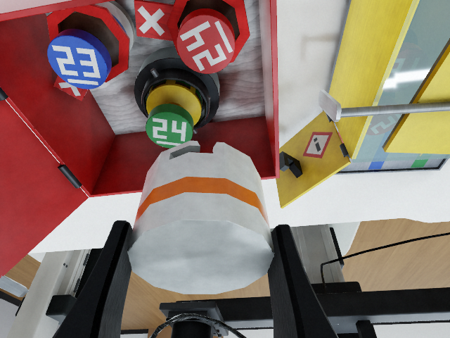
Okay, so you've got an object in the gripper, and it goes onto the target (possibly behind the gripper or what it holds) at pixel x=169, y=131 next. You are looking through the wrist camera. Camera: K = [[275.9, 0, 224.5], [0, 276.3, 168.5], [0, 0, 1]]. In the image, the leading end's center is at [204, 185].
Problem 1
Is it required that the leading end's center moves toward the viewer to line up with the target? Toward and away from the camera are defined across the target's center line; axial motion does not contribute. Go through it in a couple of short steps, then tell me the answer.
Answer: Leading end at [204, 185], target at [169, 131]
Gap along the axis ≈ 51.8 mm
Pushed straight on, it lands at [207, 127]
Its miss has a component of 10.0 px toward the viewer
Scale that way ≈ 1.11 px/mm
Offset = 10.0 / 1.11 = 9.0 mm
Answer: No

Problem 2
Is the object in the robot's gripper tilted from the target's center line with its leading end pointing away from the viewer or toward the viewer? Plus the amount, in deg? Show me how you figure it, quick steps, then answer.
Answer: Leading end at [204, 185]
30 mm back along its center line: [202, 228]
If it were straight, that would be at [201, 231]
The difference has a component of 2.9 px toward the viewer
At about 1.07 px/mm, that's 2.9 / 1.07 = 2.7 mm
Its back end leans asin(2.7 / 30) = 5° that way, so its leading end points away from the viewer
Answer: 5 deg away

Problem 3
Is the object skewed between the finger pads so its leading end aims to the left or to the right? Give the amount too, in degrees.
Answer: 0 deg
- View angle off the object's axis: 46 deg
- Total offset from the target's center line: 27.6 mm
